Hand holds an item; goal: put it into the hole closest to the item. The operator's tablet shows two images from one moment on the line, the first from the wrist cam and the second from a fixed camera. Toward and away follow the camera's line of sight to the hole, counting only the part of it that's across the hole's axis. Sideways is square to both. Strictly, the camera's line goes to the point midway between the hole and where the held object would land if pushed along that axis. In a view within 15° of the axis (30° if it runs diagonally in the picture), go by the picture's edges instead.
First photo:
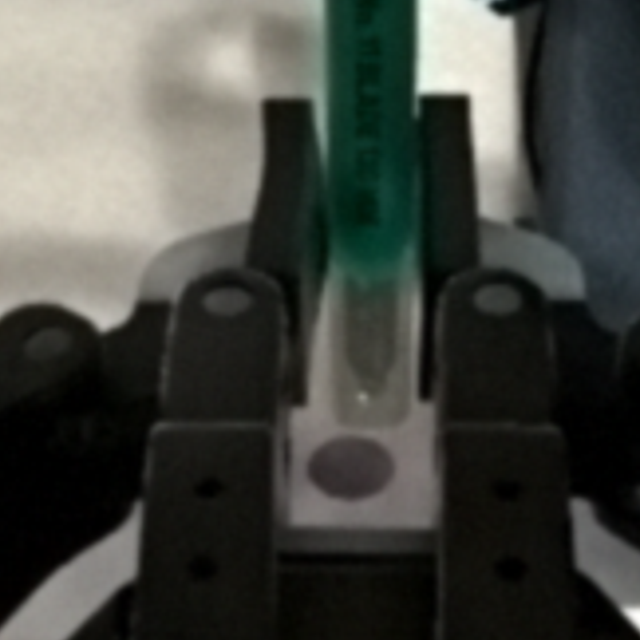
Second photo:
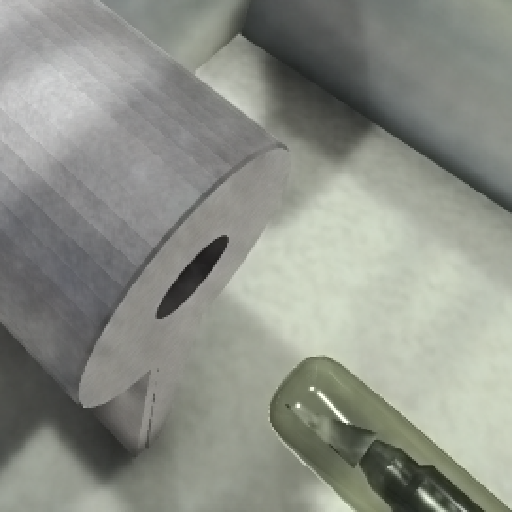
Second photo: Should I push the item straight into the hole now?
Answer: No. Move the item 2 mm toward the top of the picture and 5 mm further from the camera. Then push it straight in.
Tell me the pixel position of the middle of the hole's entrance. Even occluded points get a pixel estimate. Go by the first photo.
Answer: (351,467)
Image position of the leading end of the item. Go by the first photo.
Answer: (371,423)
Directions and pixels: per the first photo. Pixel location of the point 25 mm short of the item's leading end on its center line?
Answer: (371,332)
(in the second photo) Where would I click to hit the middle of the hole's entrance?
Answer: (193,276)
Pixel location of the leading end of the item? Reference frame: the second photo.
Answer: (286,378)
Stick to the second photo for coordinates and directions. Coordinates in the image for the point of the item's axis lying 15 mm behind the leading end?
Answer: (382,465)
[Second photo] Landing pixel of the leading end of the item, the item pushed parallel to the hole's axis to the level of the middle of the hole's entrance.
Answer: (180,280)
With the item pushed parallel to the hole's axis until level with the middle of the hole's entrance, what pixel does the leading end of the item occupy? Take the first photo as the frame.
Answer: (371,483)
